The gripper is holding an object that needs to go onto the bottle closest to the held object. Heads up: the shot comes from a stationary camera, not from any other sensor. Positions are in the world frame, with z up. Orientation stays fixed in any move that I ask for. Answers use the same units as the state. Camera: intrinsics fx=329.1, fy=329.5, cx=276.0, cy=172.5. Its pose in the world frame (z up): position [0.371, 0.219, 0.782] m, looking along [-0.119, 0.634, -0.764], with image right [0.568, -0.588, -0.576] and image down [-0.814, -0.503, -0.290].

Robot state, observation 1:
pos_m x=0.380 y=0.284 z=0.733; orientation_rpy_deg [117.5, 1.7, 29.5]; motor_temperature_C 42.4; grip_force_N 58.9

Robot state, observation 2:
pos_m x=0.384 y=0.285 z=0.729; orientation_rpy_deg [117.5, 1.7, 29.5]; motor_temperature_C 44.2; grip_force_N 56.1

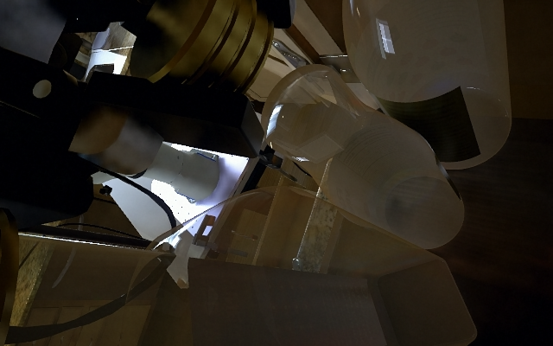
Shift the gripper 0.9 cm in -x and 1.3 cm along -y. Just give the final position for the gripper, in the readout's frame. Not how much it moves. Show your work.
Now at x=0.384 y=0.285 z=0.729
Move by x=-0.009 y=-0.013 z=0.000
x: 0.384 - 0.009 = 0.375
y: 0.285 - 0.013 = 0.272
z: 0.729 + 0.000 = 0.729
Final answer: x=0.375 y=0.272 z=0.729
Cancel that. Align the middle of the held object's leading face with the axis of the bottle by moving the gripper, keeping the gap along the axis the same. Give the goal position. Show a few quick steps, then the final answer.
Now at x=0.384 y=0.285 z=0.729
Move by x=0.003 y=-0.004 z=0.000
x: 0.384 + 0.003 = 0.387
y: 0.285 - 0.004 = 0.281
z: 0.729 + 0.000 = 0.729
Final answer: x=0.387 y=0.281 z=0.729
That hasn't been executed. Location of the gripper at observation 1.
x=0.380 y=0.284 z=0.733
